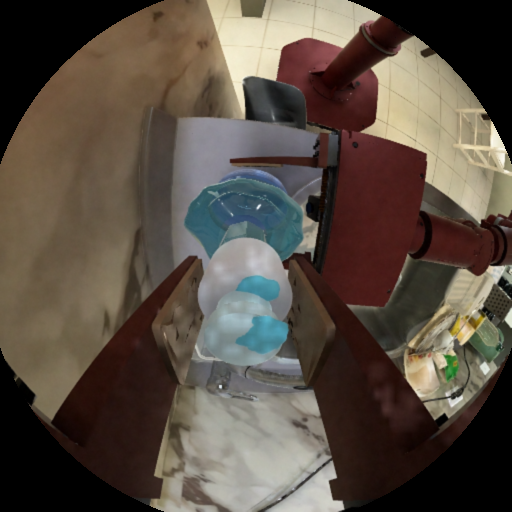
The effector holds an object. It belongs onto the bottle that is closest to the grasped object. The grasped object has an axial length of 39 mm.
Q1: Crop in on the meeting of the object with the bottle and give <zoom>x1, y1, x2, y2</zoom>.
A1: <zoom>150, 190, 370, 410</zoom>
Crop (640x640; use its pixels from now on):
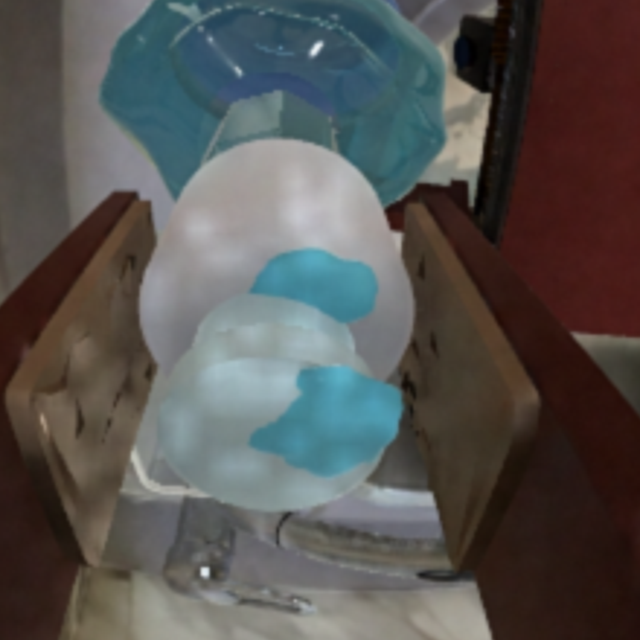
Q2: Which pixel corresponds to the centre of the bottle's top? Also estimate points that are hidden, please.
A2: [267, 202]
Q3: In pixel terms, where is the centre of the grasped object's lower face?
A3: [278, 244]
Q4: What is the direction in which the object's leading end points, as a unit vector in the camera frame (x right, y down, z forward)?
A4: [-0.03, -0.36, 0.93]
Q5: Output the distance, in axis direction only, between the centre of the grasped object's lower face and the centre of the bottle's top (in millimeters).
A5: 11.9 mm
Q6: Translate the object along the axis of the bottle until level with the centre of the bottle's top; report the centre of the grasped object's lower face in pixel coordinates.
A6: [282, 203]
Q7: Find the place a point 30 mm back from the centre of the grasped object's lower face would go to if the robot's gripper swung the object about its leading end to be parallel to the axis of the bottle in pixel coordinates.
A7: [263, 409]
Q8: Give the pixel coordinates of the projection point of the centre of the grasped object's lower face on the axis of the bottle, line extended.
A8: [261, 242]
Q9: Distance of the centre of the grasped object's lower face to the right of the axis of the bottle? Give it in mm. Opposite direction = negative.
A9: 2.4
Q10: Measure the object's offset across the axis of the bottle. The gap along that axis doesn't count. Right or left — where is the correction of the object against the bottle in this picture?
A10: Left
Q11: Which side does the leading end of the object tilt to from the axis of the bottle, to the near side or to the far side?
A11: far side
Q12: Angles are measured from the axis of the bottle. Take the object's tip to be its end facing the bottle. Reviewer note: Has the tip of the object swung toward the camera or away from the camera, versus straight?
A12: The tip has swung 7° away from the camera.
